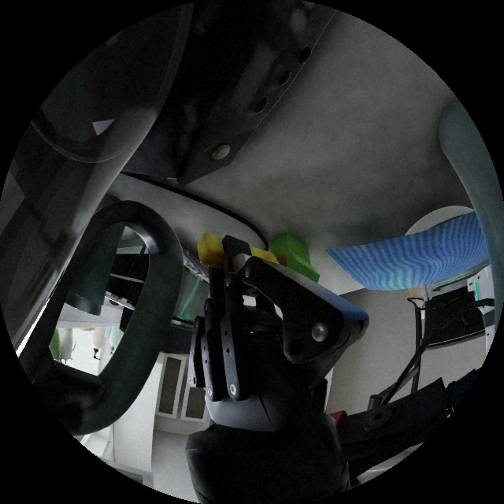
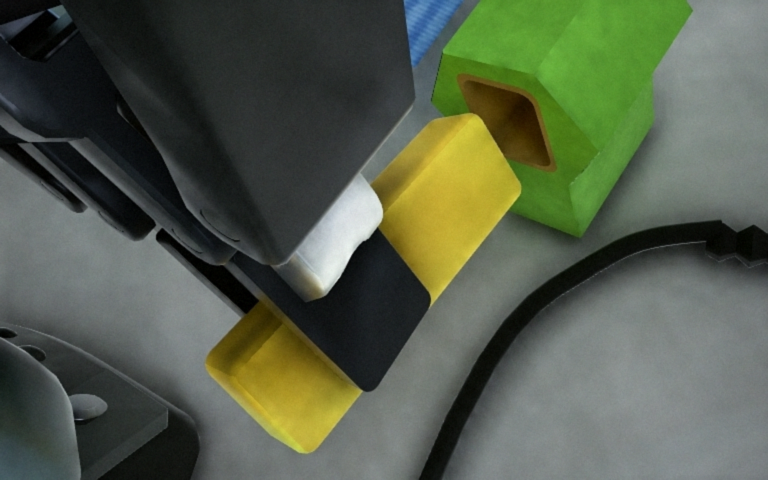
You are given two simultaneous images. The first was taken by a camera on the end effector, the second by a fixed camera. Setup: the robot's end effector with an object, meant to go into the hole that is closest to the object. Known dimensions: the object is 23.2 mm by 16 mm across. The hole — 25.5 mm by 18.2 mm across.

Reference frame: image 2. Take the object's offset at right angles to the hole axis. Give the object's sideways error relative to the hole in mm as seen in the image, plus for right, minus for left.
-1.5 mm
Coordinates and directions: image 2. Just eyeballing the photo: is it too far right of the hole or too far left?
It's too far left.
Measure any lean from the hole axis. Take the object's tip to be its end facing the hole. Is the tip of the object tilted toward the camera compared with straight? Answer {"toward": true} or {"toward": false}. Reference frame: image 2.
{"toward": false}
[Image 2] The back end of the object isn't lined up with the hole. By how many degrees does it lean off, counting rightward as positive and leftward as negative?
-5°
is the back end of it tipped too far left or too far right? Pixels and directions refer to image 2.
left
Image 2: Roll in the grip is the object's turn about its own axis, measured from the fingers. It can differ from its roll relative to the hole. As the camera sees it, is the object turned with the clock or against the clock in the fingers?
against
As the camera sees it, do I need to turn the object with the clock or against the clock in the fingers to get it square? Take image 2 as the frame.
with
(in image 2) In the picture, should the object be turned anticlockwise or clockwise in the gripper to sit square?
clockwise
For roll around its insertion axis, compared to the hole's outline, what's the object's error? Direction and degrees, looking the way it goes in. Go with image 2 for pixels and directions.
Counterclockwise 25°
